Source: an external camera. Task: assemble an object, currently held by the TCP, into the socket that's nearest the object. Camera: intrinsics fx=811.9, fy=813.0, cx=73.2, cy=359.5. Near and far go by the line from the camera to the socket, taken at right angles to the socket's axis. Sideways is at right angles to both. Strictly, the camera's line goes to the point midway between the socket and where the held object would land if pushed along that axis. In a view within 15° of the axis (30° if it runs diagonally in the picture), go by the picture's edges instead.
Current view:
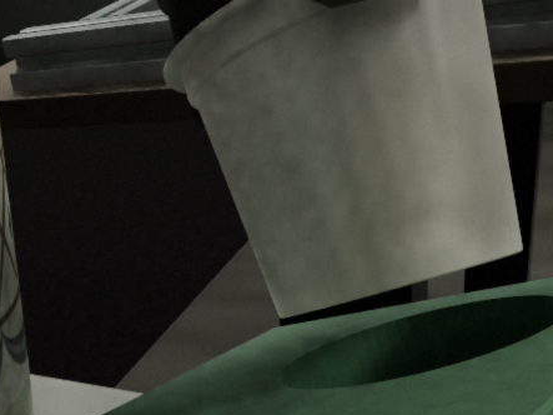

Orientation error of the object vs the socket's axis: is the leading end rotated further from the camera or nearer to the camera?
Nearer

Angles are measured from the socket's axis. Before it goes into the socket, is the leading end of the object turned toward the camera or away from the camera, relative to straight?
toward

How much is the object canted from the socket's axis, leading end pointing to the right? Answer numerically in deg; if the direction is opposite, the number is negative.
-0.6

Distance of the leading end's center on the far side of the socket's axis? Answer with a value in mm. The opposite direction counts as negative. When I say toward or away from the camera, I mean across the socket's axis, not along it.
+4.3

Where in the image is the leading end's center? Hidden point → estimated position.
(394,286)

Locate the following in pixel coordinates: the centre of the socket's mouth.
(413,340)

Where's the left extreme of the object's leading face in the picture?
(279,318)

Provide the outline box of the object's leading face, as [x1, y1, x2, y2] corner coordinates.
[279, 250, 524, 319]

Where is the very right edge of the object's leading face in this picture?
(523,250)

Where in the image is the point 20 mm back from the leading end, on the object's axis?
(360,165)

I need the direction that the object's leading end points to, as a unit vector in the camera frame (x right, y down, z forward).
[0.28, 0.96, 0.00]

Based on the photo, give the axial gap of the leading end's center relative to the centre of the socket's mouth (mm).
8.3 mm

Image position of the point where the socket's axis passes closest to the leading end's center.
(397,289)

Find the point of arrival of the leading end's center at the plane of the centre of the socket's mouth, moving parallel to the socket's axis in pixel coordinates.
(409,335)

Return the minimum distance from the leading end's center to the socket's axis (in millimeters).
4.3 mm
